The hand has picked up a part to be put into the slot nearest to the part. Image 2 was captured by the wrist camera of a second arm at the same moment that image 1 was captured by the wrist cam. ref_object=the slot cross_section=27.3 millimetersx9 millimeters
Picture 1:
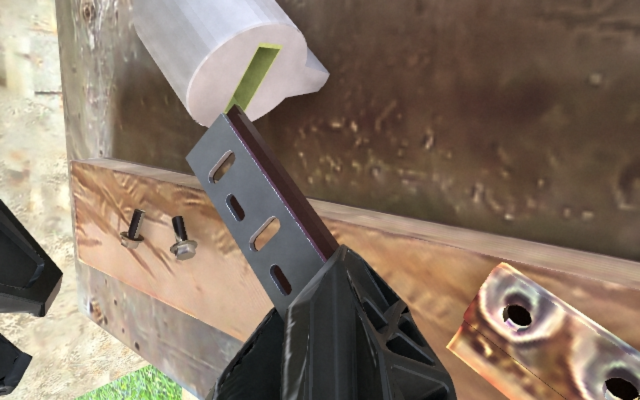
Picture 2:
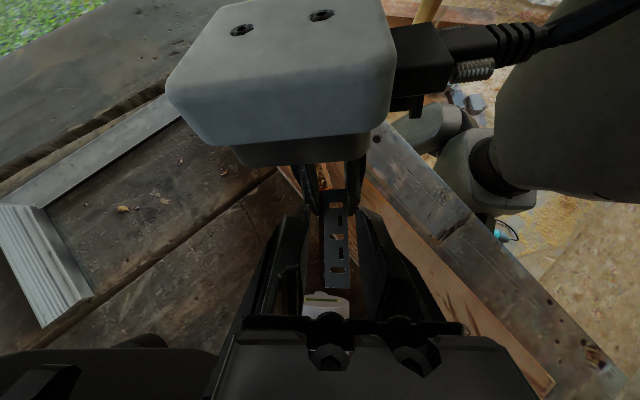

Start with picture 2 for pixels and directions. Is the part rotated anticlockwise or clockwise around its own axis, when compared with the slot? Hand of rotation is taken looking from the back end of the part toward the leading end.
Clockwise
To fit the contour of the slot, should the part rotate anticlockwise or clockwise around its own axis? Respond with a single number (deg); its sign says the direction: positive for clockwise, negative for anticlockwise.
-16.5
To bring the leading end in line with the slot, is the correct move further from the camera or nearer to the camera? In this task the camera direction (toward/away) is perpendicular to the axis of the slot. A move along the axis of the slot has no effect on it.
Further
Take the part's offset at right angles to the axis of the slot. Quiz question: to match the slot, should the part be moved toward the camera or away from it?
Away from it
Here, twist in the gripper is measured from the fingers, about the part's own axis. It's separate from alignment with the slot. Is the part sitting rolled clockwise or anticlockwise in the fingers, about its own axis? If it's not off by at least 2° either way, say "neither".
Clockwise
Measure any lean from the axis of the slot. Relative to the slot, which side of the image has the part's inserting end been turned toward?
Right
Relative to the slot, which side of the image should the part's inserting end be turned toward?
Left
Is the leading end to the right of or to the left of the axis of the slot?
Right
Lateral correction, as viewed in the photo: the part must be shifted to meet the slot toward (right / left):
Left
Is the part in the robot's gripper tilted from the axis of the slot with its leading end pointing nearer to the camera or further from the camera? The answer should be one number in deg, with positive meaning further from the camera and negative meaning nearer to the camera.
4.5
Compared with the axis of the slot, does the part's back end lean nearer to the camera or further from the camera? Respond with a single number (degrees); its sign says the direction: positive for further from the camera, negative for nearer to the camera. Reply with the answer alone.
-4.5
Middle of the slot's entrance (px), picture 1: (250, 81)
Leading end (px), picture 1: (211, 132)
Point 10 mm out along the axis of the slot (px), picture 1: (266, 102)
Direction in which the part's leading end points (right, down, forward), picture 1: [-0.54, -0.74, 0.40]
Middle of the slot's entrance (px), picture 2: (321, 299)
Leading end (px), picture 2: (335, 287)
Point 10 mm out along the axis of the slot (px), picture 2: (322, 287)
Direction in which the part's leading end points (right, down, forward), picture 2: [0.01, 0.99, -0.16]
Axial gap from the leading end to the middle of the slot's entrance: 13.5 mm
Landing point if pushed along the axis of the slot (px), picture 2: (334, 306)
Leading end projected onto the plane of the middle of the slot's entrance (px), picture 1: (190, 100)
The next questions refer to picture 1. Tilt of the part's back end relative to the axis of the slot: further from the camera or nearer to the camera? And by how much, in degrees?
Nearer, 5.6°
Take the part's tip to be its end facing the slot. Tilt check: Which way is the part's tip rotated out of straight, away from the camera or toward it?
The tip is rotated 5.6° away from the camera.
